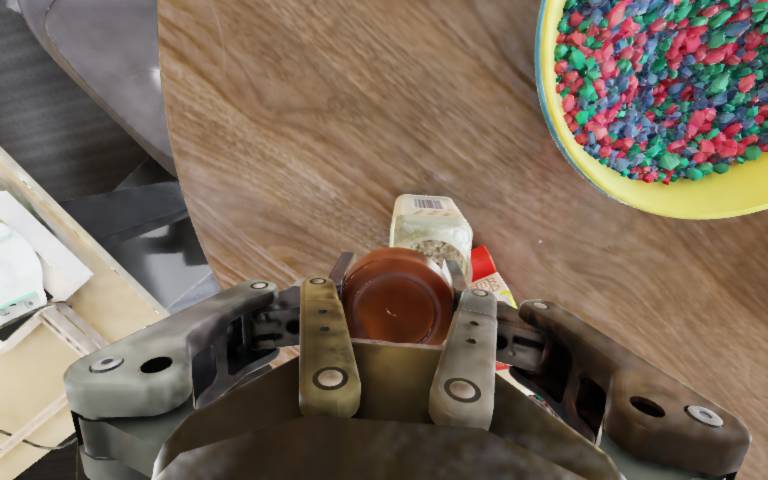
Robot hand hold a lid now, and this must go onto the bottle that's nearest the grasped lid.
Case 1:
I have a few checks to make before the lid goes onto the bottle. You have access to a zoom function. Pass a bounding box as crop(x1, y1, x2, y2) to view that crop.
crop(300, 170, 520, 390)
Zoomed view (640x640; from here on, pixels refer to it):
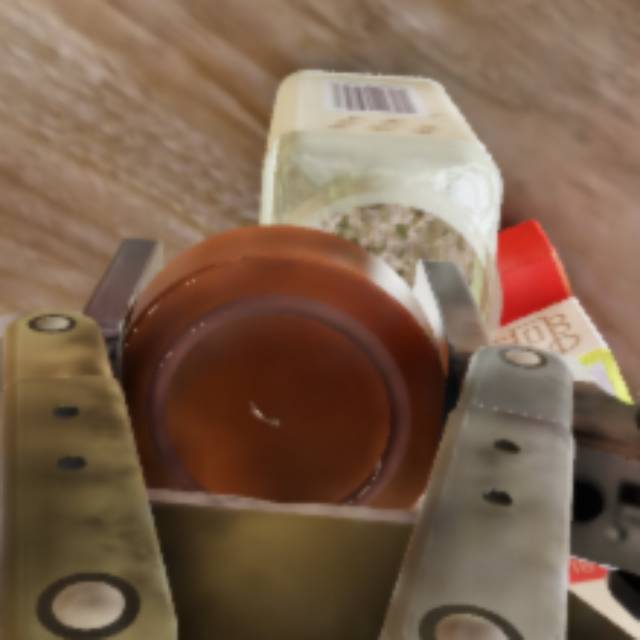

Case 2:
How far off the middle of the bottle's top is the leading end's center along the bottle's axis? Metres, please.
0.0243 m

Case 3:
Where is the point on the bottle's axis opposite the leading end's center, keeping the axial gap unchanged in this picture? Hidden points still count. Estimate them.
(393, 371)

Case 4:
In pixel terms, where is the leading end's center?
(279, 375)

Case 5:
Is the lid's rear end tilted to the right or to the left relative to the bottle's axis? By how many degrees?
right, 0.7°

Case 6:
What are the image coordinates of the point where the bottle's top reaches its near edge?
(378, 190)

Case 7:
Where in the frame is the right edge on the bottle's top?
(503, 300)

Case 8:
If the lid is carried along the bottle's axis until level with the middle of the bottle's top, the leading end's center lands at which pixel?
(284, 309)

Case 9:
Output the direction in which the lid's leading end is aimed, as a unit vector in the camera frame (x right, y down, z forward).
[0.05, -0.29, 0.95]
